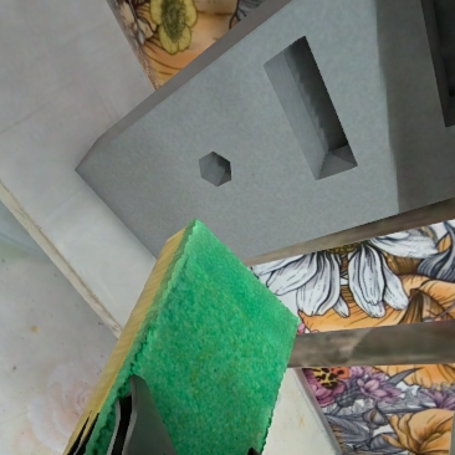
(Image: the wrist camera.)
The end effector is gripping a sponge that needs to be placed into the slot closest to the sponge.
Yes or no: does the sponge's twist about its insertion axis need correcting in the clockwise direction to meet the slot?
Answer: Yes
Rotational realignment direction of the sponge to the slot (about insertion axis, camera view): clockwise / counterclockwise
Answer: clockwise
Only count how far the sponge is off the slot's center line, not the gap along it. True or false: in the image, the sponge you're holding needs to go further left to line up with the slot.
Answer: False
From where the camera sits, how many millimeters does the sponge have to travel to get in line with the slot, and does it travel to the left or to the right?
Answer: 5.6 mm, to the right
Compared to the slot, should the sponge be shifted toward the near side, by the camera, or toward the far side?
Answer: Toward the near side, 8.7 mm.
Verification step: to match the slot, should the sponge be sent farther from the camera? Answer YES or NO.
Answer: NO
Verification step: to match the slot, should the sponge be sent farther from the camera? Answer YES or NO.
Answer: NO
